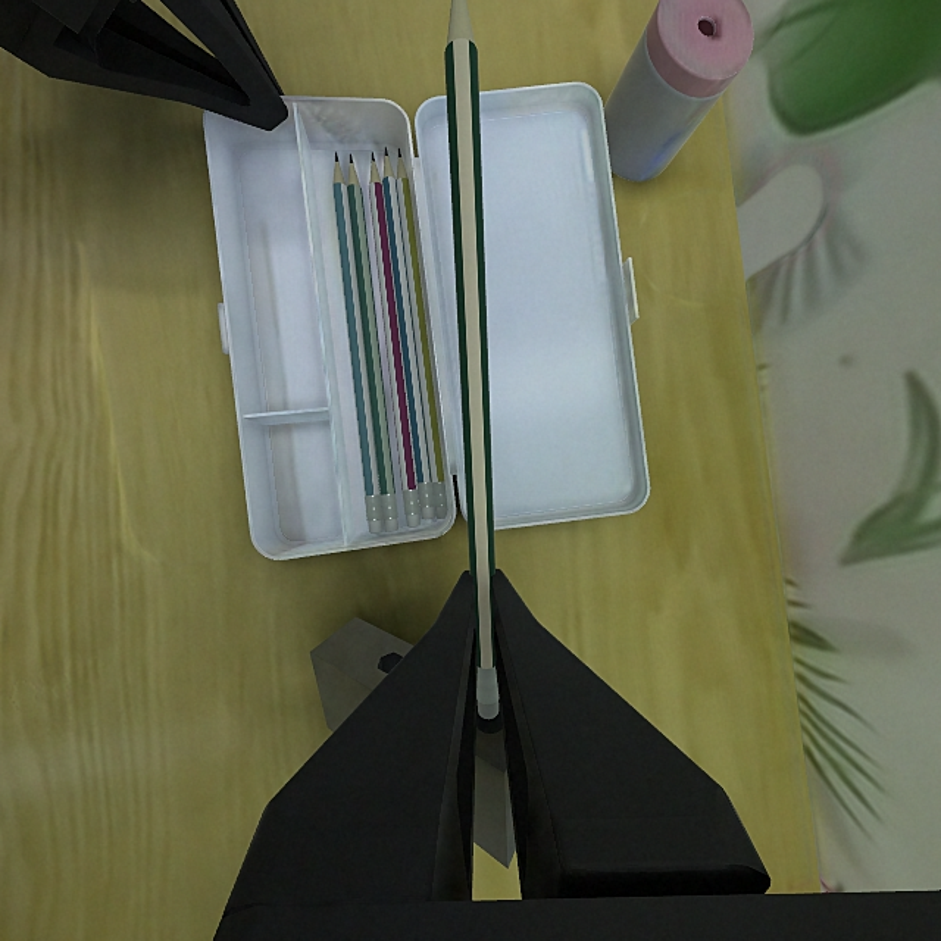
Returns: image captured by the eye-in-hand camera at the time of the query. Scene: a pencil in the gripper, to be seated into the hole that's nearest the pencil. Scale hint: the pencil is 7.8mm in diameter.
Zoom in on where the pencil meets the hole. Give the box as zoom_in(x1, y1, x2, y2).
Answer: zoom_in(430, 600, 580, 750)
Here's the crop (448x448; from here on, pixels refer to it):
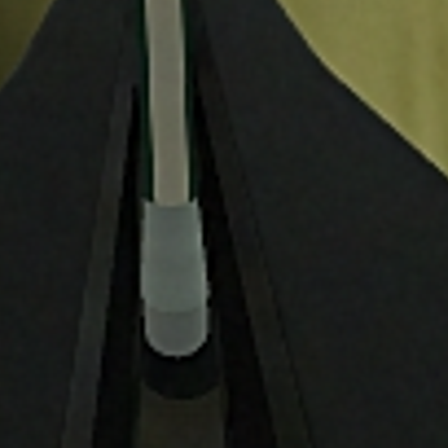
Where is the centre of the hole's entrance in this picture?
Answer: (181, 352)
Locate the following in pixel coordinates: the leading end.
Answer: (176, 334)
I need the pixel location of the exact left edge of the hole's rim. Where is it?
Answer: (132, 353)
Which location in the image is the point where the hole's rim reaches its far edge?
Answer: (179, 307)
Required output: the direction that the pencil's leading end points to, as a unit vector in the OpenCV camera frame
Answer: [0.04, 0.98, 0.19]
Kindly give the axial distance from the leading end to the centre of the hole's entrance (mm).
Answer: 2 mm
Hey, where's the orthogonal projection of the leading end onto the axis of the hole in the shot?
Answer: (180, 334)
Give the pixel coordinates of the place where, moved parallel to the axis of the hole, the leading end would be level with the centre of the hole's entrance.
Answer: (177, 351)
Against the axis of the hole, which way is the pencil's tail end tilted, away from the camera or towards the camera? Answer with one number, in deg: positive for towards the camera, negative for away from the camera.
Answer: -7
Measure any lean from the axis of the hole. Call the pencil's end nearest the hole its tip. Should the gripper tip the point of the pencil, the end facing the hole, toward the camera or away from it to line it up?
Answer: Away from it
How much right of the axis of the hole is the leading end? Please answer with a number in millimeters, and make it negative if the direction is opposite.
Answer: 0
